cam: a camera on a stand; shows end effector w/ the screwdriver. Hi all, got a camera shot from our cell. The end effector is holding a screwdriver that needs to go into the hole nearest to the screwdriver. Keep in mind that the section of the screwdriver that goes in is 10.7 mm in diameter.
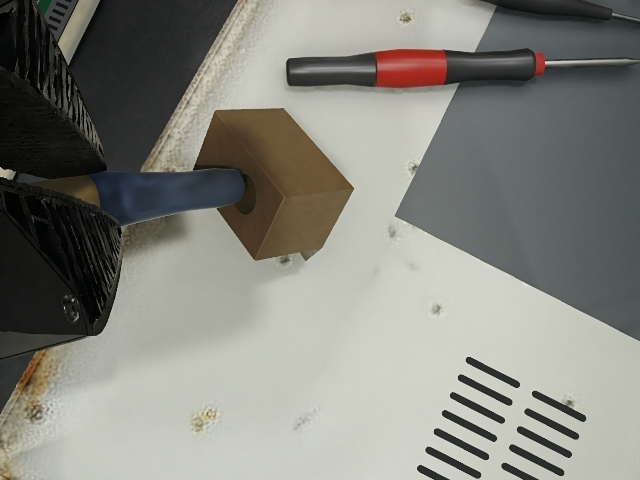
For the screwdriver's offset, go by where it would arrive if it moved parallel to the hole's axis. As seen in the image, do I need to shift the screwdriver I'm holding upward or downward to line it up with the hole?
downward
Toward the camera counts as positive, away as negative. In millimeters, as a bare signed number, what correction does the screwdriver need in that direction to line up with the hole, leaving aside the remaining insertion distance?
-1.8
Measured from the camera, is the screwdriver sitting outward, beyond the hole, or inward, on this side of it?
Inward
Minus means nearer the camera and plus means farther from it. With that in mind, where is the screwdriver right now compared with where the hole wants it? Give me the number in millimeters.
-1.8 mm
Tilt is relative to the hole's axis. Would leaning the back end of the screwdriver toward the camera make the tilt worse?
No
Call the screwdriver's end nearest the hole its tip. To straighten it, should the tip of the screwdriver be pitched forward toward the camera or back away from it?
The tip should be pitched back away from the camera.
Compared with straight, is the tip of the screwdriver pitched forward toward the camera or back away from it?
The tip is pitched forward toward the camera.
